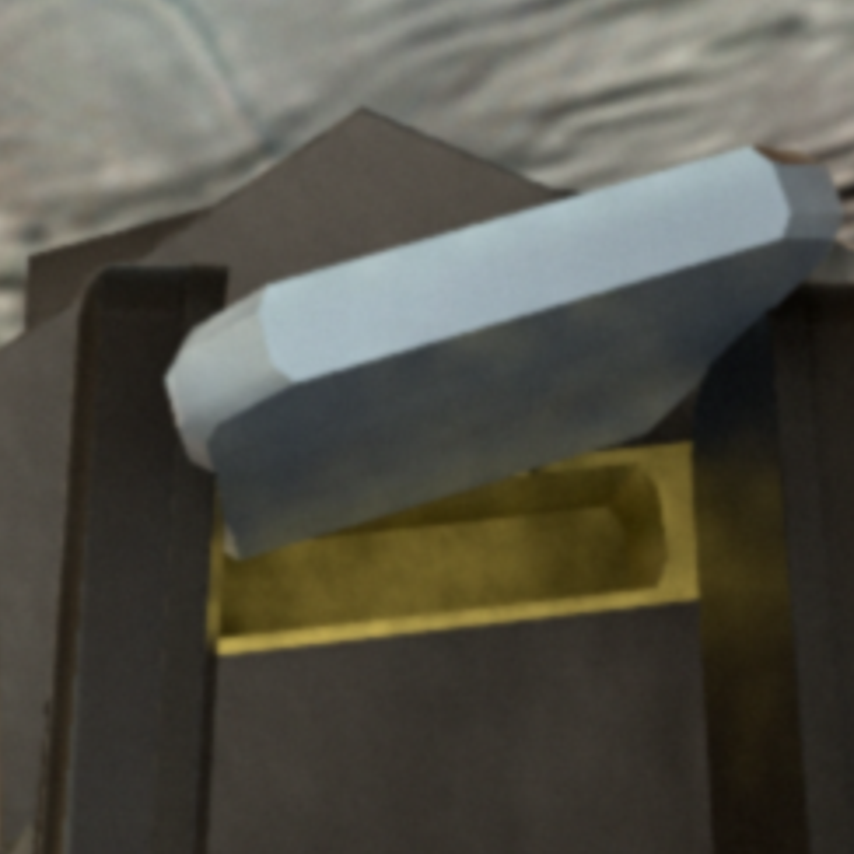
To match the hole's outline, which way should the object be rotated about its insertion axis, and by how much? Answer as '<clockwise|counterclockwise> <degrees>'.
clockwise 11

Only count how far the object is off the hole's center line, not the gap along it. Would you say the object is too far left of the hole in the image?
No

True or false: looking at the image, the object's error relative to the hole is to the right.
True

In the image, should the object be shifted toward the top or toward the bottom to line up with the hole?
Toward the bottom

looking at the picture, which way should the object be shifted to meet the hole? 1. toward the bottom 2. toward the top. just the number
1

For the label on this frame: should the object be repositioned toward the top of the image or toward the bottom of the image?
Bottom

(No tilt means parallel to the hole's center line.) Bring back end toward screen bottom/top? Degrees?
Toward screen top, 4°

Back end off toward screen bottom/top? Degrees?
Toward screen bottom, 4°

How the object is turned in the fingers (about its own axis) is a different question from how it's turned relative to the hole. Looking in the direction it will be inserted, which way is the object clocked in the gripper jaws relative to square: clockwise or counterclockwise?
Counterclockwise

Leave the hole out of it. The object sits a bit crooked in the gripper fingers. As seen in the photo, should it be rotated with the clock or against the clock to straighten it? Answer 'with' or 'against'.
with

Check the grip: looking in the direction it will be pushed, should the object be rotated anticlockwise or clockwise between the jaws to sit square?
It should be rotated clockwise between the jaws.
